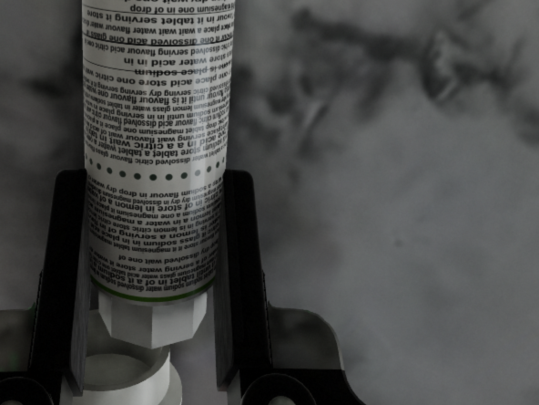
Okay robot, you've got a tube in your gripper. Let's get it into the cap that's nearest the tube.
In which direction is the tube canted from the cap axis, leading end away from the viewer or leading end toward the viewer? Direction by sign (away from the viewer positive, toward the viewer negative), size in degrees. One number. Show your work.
If it were straight, the tube would be seen about 57° from end-on
It's seen about 53° from end-on
Its back end leans 57 - 53 = 4° toward the viewer, so its leading end points away from the viewer
So: 4
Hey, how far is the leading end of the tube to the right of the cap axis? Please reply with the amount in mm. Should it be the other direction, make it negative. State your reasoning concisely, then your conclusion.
Leading end at (152,312), cap at (106,345)
Gap along the axis ≈ 8.1 mm
Pushed straight in, it lands at (151,344)
Its miss has a component of 45.5 px to the right
Scale that way ≈ 4.45 px/mm
Offset = 45.5 / 4.45 = 10.2 mm
So: 10.2
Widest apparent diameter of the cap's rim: 113 px
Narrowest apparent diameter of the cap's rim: 72 px
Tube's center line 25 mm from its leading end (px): (154,210)
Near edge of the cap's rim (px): (103,385)
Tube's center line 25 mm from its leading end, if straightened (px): (155,207)
